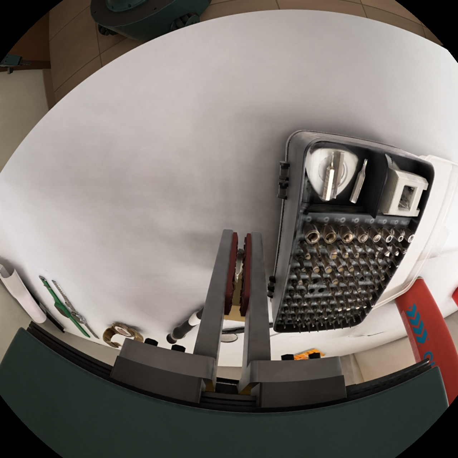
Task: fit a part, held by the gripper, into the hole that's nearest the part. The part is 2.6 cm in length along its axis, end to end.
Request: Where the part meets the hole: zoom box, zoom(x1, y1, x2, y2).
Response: zoom(190, 200, 290, 300)
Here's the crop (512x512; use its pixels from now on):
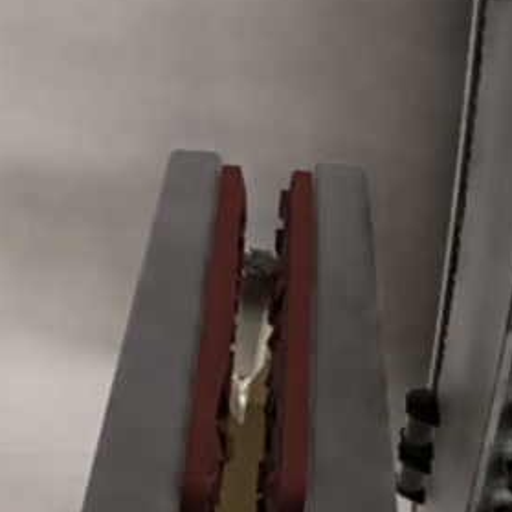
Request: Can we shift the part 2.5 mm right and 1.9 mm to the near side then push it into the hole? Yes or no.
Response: No. That move goes the wrong way. Tilt the part's tail end 6 degrees left and 12 degrees to the near side, pivoting on its leading end. Move the part 2.5 mm left and 1.9 mm to the near side. Then slide it straight in.
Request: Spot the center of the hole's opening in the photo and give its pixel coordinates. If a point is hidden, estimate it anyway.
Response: x=216, y=447
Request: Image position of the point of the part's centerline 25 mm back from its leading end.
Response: x=257, y=266
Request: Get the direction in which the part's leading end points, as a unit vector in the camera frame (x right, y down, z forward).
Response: [-0.07, 0.81, 0.58]
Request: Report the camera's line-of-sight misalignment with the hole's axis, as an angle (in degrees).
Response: 25 degrees
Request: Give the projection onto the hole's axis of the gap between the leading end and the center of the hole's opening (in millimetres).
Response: 5.4 mm
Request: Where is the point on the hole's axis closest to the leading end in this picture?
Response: x=216, y=429
